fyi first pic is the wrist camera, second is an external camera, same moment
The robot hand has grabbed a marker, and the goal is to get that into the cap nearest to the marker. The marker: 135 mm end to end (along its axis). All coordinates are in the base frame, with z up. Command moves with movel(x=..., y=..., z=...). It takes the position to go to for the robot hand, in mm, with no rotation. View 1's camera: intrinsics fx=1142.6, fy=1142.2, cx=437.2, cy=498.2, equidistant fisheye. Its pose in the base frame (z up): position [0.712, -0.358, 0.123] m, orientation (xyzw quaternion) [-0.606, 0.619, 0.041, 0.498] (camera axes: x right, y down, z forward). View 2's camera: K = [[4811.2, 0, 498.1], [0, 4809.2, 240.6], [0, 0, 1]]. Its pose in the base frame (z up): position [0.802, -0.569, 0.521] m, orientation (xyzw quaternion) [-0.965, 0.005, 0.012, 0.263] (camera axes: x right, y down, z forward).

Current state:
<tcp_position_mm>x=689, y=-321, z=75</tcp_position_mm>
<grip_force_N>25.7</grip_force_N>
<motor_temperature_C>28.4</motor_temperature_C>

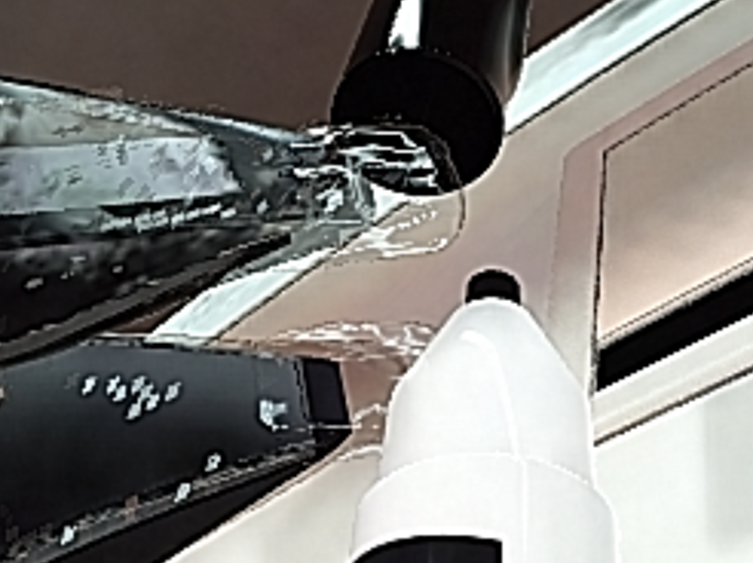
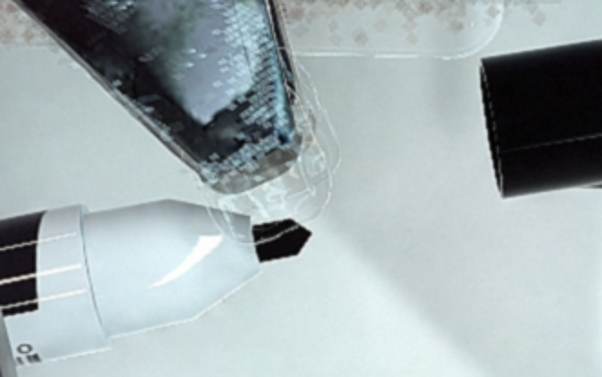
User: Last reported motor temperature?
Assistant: 28.4 C
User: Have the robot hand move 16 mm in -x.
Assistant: movel(x=673, y=-321, z=75)
